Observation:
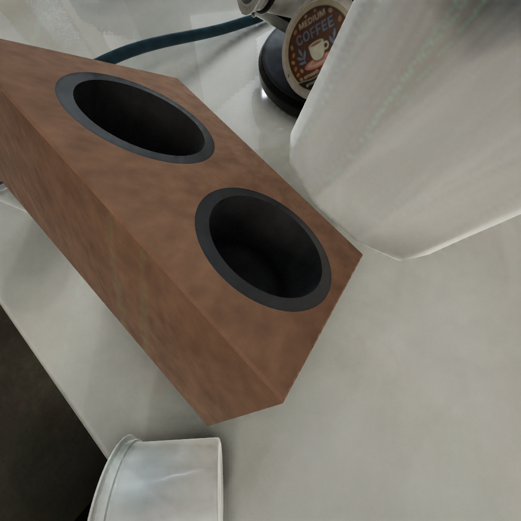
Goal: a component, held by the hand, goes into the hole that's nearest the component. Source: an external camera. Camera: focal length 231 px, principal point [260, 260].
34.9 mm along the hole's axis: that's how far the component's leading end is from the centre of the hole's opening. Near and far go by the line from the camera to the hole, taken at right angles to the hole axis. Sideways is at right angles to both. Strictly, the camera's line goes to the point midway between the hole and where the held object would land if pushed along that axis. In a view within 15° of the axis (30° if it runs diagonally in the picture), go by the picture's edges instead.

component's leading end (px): [359, 188]
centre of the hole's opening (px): [270, 240]
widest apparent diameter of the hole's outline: 130 px
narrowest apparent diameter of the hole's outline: 78 px
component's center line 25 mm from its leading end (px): [498, 51]
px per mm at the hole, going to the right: 2.8
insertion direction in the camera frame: [-0.48, 0.58, 0.66]
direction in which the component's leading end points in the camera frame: [-0.43, 0.51, 0.75]
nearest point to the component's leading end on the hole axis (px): [340, 154]
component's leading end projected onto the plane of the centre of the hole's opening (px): [275, 275]
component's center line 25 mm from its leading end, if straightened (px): [492, 53]
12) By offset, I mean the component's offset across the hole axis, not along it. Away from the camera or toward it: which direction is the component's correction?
Away from the camera.
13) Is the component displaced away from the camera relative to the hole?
No
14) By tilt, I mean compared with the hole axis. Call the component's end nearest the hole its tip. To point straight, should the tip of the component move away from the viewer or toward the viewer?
toward
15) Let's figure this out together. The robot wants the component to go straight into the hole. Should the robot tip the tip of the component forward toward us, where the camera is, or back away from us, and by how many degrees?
Forward toward us, 7 degrees.
